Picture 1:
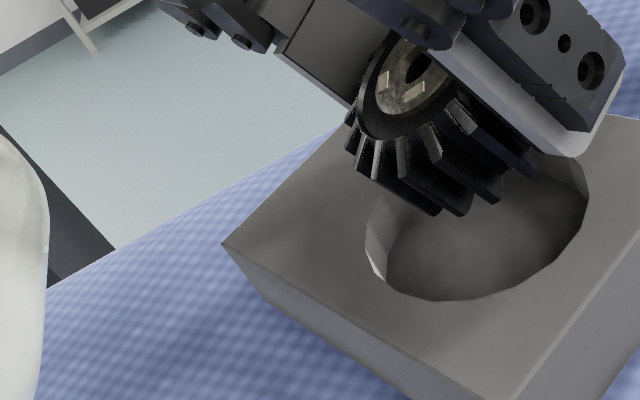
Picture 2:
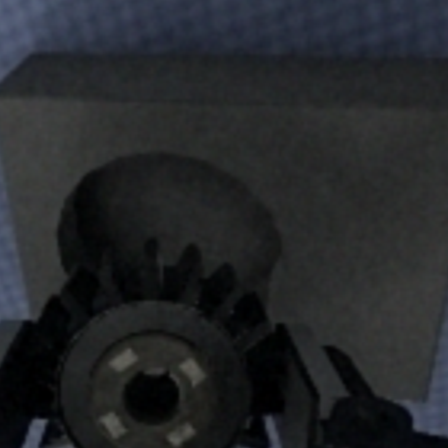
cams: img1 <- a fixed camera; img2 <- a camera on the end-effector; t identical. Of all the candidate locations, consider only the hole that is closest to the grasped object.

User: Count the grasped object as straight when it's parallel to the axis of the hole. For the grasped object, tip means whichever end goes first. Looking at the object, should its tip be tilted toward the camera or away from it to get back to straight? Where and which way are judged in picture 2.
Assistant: toward
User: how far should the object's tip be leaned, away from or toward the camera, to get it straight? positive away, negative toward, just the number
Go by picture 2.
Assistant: -23°
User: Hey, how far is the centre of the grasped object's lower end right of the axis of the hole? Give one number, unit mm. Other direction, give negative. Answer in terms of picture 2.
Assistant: +4
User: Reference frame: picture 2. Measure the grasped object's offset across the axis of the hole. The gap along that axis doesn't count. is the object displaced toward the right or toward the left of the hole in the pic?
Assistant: toward the right
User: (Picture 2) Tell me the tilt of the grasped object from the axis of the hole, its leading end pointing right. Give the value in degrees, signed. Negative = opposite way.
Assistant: -5
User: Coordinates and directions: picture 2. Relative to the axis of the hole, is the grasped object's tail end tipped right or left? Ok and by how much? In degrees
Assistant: 5° right
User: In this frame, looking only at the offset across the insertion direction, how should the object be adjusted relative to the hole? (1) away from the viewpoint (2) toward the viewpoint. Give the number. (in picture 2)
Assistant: 2
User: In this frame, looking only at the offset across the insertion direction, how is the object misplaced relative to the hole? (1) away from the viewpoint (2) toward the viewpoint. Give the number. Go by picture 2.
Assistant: 1
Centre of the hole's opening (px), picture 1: (469, 209)
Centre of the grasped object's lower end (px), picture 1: (483, 114)
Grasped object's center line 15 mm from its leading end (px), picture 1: (439, 79)
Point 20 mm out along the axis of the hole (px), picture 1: (441, 147)
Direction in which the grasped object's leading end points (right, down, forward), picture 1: [0.75, 0.44, 0.50]
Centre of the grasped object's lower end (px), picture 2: (154, 352)
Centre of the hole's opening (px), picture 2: (167, 255)
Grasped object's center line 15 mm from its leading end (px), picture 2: (153, 380)
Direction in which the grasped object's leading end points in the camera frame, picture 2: [0.00, -0.19, 0.98]
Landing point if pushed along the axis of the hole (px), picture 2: (169, 303)
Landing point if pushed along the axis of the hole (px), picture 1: (504, 170)
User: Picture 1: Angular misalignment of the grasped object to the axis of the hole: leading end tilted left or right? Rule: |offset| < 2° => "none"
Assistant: Right
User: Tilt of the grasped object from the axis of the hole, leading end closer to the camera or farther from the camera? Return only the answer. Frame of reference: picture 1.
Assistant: Farther
